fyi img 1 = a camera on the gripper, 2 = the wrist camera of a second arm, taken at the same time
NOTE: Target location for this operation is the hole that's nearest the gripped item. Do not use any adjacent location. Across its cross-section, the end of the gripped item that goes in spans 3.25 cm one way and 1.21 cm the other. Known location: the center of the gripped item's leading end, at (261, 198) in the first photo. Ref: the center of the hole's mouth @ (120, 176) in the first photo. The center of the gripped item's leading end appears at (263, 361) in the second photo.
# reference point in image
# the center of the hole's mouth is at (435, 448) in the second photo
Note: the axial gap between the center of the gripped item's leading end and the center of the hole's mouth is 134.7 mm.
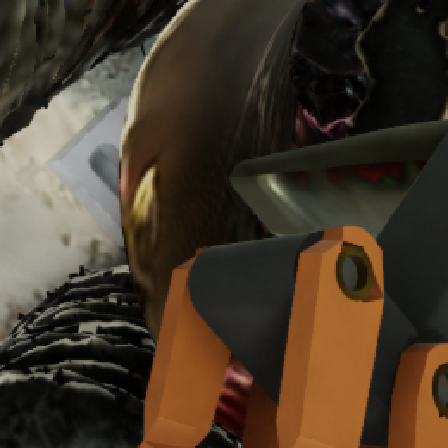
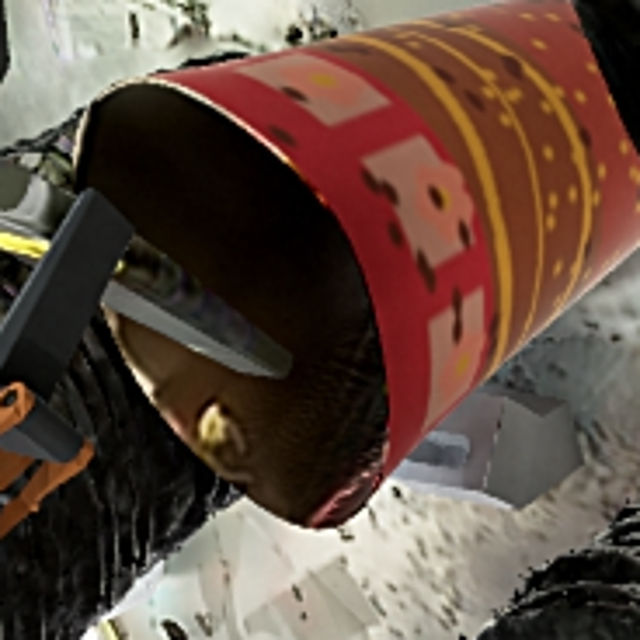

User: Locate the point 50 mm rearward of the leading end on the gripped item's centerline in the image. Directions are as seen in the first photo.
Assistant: (358, 202)
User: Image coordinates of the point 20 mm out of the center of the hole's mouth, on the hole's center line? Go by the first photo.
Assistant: (133, 175)
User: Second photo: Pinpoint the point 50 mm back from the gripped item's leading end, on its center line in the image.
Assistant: (183, 312)
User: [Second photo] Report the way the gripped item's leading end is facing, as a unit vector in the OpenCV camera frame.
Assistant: [0.50, 0.44, 0.75]
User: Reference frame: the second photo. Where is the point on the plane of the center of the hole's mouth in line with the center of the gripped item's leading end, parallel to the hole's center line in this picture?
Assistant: (456, 456)
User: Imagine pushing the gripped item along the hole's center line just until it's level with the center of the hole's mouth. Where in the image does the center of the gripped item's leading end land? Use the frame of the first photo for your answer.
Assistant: (134, 199)
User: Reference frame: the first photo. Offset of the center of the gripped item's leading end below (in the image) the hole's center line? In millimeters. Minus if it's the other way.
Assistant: 11
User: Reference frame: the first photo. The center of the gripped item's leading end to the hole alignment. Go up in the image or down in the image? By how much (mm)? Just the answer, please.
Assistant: up, 11 mm
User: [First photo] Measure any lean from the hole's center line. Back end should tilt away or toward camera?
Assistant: toward
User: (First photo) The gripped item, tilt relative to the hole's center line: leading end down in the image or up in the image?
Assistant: up
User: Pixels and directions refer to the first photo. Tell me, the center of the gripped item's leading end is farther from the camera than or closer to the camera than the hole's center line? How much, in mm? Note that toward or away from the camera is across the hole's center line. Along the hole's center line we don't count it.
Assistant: farther, 7 mm
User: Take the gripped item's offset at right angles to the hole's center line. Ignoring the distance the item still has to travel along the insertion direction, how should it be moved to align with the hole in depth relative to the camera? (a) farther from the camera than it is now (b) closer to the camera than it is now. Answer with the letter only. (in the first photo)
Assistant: b
